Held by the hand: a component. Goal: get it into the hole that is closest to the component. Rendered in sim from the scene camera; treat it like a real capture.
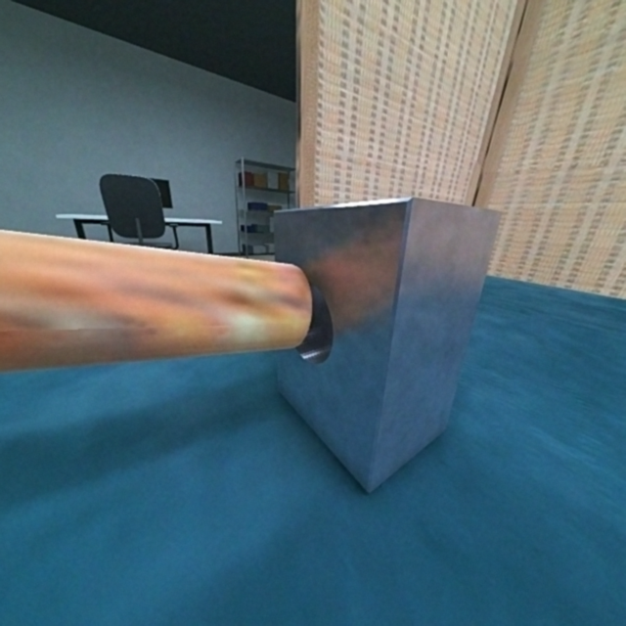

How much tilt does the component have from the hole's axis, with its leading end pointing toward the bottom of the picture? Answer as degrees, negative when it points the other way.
9.8
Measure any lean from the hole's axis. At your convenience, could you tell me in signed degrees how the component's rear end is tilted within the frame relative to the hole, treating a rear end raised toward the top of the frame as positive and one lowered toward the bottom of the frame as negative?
+9.8°
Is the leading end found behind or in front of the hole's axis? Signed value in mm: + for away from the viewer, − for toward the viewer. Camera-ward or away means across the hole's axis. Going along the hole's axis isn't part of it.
-1
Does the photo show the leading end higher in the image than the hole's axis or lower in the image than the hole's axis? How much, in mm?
6 mm higher
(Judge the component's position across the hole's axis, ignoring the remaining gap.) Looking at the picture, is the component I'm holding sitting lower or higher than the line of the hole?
higher
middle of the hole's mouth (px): [305, 323]
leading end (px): [291, 307]
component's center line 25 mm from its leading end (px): [206, 305]
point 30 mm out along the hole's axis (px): [208, 345]
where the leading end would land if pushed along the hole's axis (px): [303, 305]
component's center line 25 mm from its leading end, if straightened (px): [207, 322]
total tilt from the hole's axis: 9.8°
